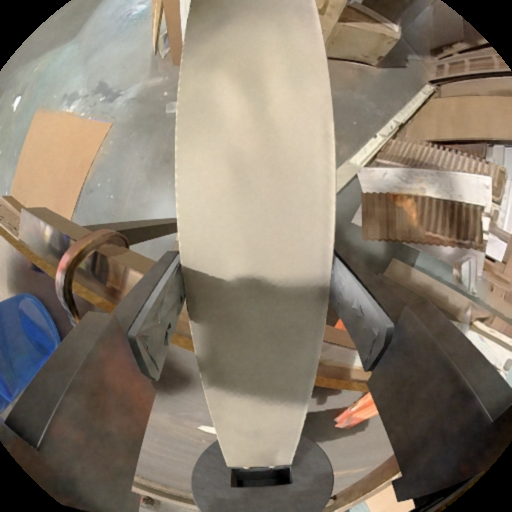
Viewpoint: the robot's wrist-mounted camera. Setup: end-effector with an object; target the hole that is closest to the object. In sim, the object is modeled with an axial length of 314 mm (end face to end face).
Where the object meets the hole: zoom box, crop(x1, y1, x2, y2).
crop(120, 262, 370, 512)
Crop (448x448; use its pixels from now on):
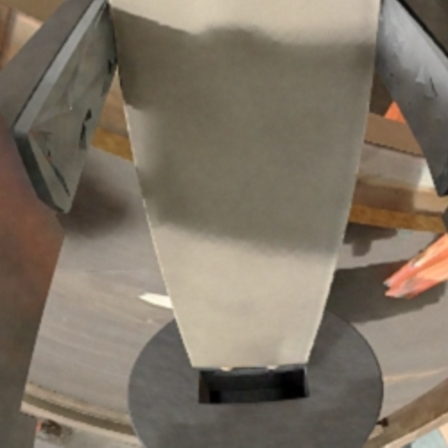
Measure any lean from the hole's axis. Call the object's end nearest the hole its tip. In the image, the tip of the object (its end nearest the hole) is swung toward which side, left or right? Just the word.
left
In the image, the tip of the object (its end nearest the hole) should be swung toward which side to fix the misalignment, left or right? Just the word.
right
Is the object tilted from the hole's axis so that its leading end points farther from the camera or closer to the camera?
Farther
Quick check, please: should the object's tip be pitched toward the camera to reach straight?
Yes
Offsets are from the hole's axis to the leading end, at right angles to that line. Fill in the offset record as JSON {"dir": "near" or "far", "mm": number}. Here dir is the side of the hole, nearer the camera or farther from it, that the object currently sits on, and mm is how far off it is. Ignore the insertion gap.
{"dir": "far", "mm": 5.0}
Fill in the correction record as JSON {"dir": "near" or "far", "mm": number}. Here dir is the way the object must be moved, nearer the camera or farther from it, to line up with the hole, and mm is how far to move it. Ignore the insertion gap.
{"dir": "near", "mm": 5.0}
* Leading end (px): [249, 362]
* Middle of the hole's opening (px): [252, 385]
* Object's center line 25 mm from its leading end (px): [249, 343]
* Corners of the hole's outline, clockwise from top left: [199, 370], [304, 363], [310, 397], [197, 404]
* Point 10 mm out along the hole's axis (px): [251, 379]
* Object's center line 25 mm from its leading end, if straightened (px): [244, 340]
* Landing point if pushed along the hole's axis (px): [253, 377]
